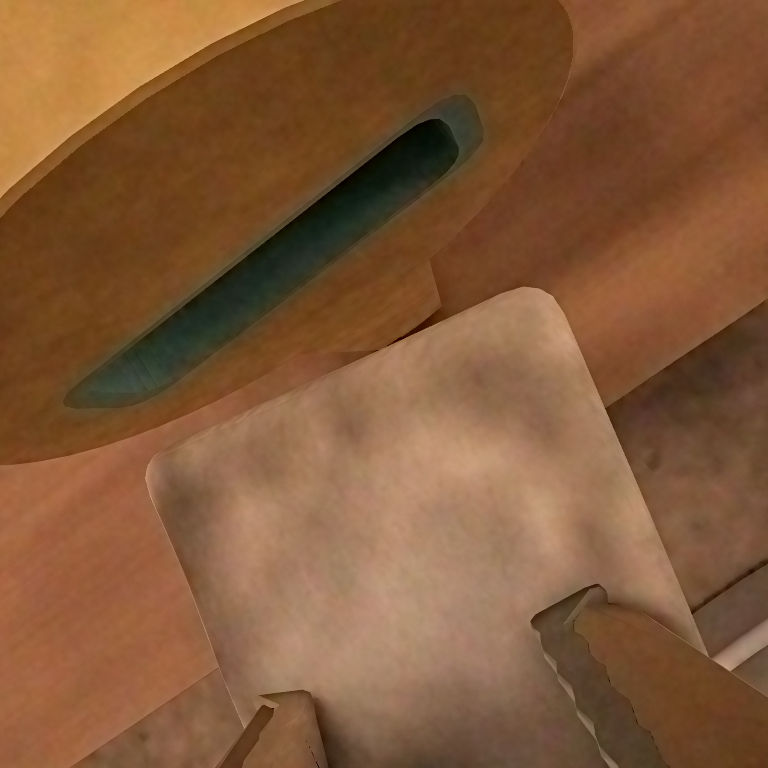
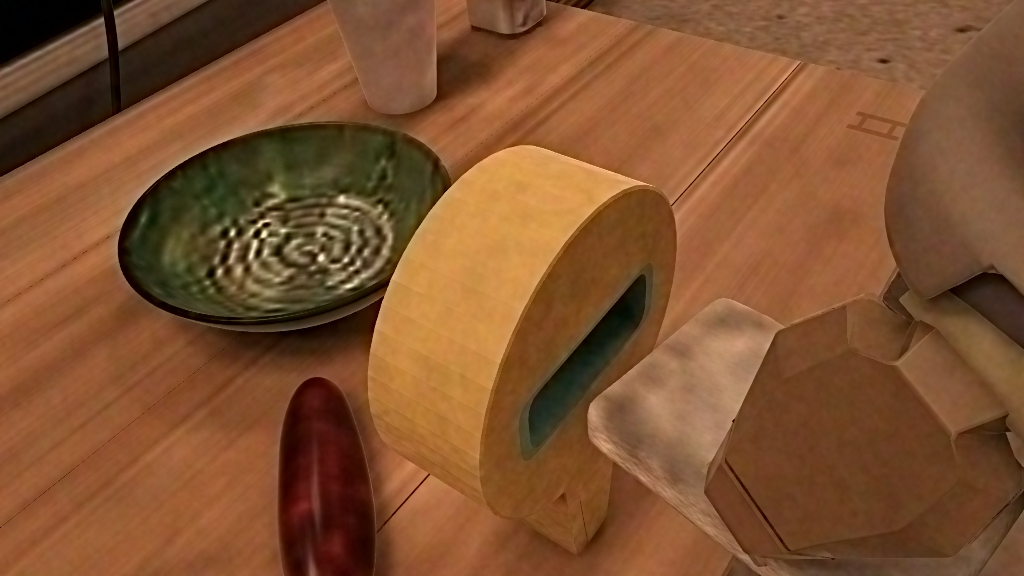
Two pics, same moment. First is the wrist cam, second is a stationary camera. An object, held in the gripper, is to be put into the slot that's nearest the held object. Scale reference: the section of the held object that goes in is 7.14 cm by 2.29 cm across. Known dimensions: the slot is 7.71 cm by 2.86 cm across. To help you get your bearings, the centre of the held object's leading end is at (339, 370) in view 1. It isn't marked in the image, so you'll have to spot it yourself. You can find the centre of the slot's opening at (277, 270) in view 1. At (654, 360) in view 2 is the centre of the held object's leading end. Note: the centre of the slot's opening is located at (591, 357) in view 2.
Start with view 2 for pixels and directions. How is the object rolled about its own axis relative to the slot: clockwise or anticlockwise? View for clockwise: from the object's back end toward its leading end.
anticlockwise

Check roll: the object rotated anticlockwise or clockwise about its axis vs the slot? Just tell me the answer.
anticlockwise

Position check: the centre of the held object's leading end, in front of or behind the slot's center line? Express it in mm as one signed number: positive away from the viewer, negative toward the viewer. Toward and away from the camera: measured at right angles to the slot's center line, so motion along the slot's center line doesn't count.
-7.3

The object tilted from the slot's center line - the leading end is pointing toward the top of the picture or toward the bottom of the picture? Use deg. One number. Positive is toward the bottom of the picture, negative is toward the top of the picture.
-10

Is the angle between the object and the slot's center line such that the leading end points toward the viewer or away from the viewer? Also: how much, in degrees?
6° away

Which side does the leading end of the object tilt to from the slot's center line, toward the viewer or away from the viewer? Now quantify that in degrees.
6° away
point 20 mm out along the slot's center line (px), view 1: (337, 361)
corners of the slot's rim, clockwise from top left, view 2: (647, 266), (644, 320), (531, 455), (526, 403)
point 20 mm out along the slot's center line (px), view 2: (640, 380)
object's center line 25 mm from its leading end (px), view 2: (714, 402)
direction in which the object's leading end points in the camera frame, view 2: [-0.67, -0.48, 0.56]
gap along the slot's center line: 23.6 mm
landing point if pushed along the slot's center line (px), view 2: (594, 333)
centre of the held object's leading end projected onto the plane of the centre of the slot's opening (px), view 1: (262, 253)
